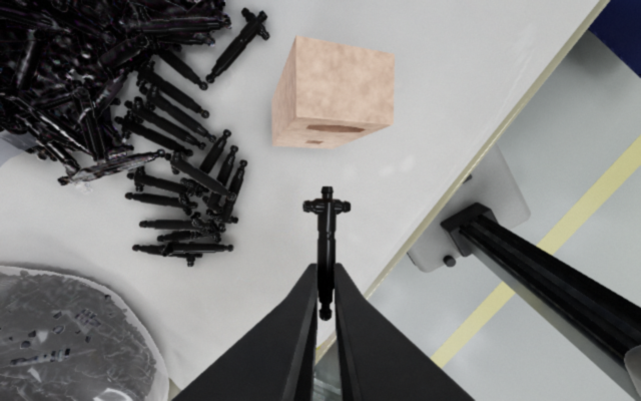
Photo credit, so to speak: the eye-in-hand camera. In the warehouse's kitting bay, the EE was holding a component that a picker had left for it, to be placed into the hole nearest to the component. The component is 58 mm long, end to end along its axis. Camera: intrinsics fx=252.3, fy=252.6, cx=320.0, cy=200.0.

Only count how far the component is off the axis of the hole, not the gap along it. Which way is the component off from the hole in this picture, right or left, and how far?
Left, 3.7 mm
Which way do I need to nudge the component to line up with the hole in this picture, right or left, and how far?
Right, 3.7 mm
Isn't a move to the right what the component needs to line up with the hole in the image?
Yes
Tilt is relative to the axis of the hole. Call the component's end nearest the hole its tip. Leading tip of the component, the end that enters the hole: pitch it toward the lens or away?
Toward the lens
